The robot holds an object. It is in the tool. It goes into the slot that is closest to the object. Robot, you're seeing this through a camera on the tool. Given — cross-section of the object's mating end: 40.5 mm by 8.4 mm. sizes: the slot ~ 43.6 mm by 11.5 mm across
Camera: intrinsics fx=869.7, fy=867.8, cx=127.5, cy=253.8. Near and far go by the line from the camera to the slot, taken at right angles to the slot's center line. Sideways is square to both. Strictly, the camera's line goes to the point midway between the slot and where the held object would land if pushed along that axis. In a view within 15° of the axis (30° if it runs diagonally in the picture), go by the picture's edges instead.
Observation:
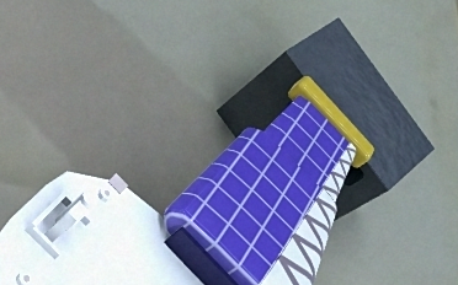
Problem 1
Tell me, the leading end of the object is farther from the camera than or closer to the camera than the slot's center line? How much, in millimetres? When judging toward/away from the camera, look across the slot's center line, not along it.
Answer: Closer, 17.1 mm
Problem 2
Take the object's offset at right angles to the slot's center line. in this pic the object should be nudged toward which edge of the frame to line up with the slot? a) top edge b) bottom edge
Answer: b
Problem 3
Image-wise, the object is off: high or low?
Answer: High
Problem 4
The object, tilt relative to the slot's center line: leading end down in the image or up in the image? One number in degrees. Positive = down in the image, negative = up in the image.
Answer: -10
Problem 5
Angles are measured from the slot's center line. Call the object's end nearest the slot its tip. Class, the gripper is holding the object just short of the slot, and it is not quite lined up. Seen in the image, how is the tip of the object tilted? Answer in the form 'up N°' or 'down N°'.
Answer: up 10°
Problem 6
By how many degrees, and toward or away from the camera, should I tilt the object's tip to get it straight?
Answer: 12 degrees, toward the camera.
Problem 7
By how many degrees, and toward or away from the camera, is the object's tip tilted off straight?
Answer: 12 degrees, away from the camera.
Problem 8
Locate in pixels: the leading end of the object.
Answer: (334, 116)
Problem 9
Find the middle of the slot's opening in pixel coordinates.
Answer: (325, 139)
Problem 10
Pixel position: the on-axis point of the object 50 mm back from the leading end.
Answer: (297, 175)
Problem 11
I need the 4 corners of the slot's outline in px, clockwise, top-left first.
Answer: (285, 103), (302, 90), (366, 176), (347, 187)
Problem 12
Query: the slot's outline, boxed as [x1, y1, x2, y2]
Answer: [285, 90, 366, 187]
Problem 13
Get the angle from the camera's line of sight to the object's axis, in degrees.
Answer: 28 degrees
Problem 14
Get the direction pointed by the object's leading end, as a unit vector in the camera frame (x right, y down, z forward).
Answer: [0.43, -0.53, 0.73]
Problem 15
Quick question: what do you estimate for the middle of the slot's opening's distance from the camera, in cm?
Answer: 37.1 cm
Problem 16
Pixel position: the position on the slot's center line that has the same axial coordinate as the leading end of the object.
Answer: (315, 147)
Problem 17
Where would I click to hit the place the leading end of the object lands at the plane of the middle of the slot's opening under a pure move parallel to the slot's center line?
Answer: (344, 109)
